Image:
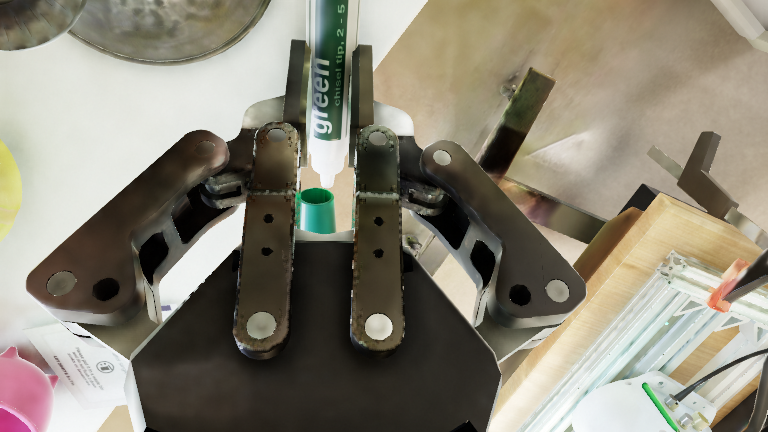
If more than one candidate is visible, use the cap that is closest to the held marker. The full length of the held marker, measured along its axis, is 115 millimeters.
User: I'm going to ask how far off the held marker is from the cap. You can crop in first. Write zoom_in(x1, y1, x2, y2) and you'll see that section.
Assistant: zoom_in(260, 120, 370, 230)
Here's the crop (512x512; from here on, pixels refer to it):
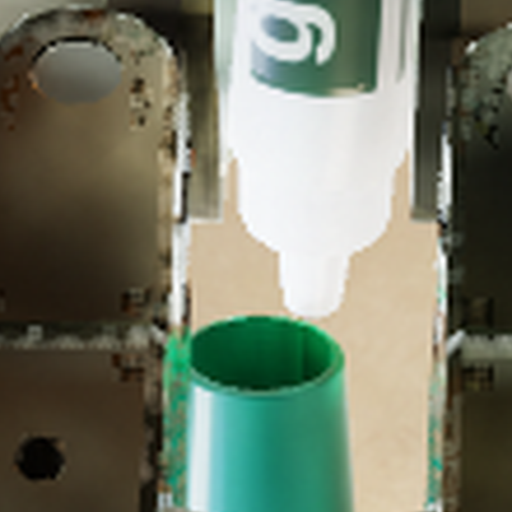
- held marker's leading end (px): (311, 316)
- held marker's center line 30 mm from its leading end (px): (322, 42)
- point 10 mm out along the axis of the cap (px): (261, 254)
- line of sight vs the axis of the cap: 60 degrees
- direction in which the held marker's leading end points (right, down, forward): [-0.11, 0.70, 0.70]
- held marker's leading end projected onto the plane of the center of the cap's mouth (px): (311, 343)
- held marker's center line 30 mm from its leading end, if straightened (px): (317, 1)
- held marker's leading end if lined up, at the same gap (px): (260, 325)
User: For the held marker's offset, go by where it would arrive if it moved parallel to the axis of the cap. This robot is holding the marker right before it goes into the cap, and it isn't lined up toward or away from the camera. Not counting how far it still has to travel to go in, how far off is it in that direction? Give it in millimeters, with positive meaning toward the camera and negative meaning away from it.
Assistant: -1.9 mm
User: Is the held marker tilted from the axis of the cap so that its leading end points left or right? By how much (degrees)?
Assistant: left, 1 degree
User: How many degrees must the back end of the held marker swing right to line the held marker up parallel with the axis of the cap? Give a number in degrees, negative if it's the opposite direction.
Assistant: -1
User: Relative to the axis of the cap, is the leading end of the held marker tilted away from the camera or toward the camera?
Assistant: away
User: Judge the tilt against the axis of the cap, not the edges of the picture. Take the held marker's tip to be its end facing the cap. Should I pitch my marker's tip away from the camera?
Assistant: No.
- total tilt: 13 degrees
